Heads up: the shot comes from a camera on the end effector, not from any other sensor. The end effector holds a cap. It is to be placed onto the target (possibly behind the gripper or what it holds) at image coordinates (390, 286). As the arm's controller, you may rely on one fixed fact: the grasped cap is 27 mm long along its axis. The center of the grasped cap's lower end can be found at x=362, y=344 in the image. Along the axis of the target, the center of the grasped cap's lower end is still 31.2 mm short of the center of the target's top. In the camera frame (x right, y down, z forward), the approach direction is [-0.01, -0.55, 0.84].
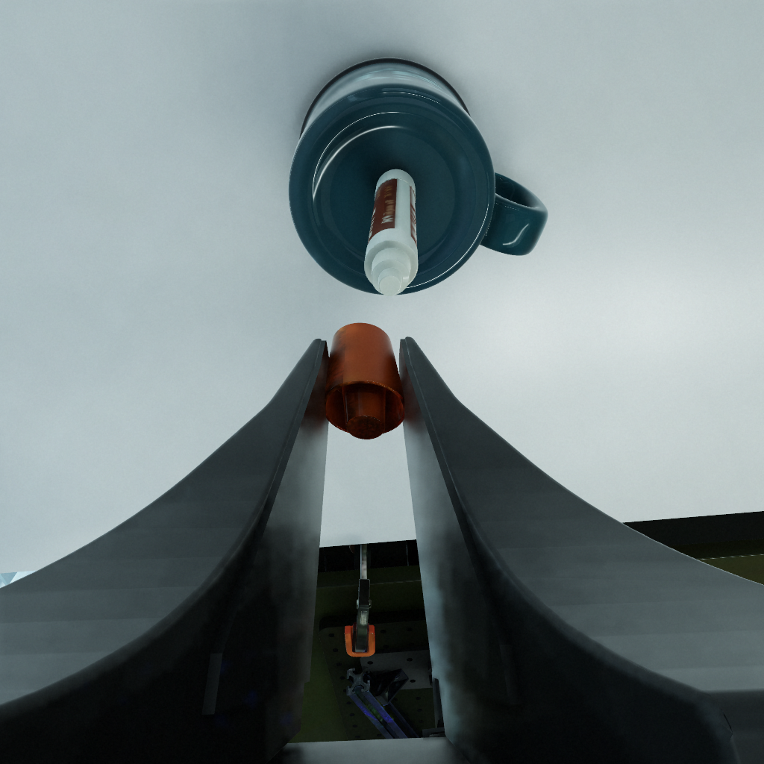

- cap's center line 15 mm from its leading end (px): x=360, y=389
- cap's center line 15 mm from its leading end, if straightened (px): x=361, y=377
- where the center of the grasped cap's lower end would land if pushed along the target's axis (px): x=363, y=292
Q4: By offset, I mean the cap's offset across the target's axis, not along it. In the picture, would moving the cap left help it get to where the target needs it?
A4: No
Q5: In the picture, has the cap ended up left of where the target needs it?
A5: Yes
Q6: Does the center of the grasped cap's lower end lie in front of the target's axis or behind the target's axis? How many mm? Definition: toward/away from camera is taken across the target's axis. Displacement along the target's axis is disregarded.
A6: 1.7 mm behind
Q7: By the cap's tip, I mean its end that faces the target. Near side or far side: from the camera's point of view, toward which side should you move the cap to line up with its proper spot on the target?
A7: Near side
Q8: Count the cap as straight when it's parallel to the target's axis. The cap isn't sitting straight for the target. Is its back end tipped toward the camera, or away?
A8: Away
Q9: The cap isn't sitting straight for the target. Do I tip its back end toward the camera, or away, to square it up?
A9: Toward
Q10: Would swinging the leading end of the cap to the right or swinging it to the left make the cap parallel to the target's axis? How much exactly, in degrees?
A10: 1° left
